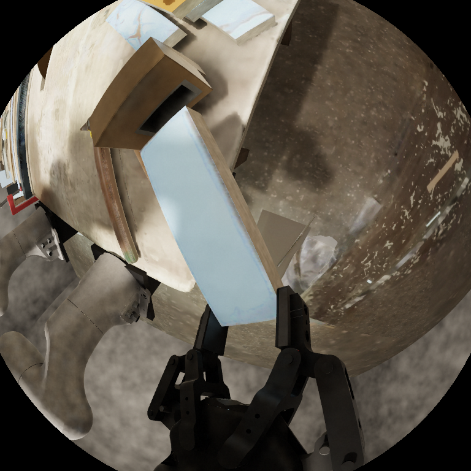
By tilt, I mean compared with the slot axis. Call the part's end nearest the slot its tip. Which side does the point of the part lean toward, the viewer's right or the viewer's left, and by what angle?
The viewer's right, 3°

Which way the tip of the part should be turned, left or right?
It should be turned to the left.

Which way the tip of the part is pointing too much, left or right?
It points too much to the right.

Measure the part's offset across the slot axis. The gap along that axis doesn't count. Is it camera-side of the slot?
Yes.

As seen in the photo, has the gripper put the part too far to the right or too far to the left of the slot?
It has put it too far to the left.
